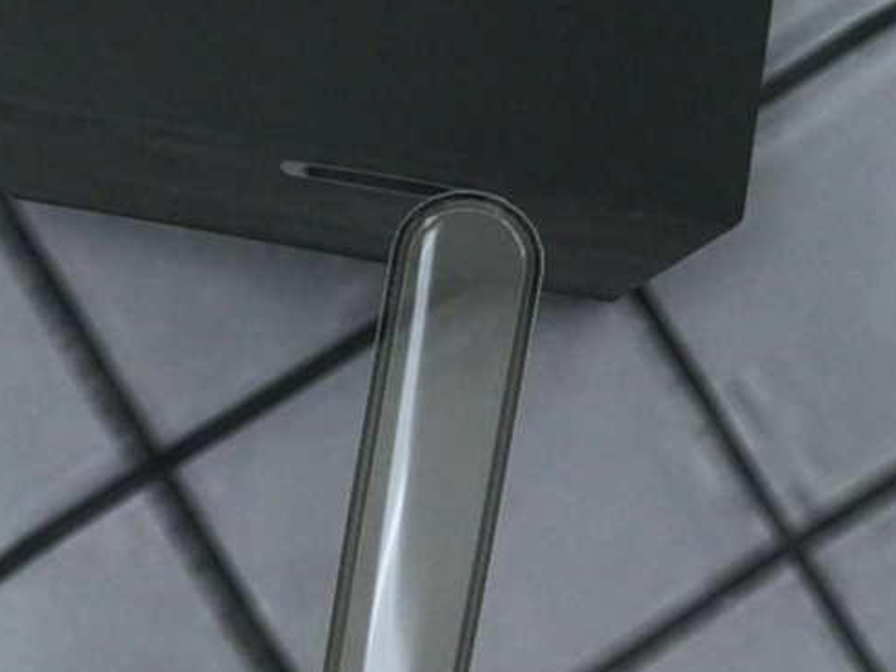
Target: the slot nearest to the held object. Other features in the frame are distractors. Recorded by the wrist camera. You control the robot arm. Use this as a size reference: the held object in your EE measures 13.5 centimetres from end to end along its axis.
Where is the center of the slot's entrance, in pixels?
(394,184)
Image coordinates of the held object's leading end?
(478,192)
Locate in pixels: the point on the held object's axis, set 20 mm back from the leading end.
(430,477)
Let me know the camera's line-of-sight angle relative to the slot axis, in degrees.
77.6
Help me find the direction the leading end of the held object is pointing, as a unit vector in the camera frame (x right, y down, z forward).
[0.16, -0.98, -0.06]
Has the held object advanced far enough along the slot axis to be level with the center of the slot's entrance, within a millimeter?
yes
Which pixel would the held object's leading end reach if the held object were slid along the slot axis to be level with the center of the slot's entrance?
(479,186)
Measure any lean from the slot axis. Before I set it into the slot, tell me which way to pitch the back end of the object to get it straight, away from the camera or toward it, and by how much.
Toward the camera by 10.8°
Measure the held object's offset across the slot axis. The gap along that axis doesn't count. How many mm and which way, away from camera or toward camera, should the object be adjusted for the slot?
4 mm away from the camera.
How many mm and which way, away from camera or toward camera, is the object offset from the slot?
4 mm toward the camera.
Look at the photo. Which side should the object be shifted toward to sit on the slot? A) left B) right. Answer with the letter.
A
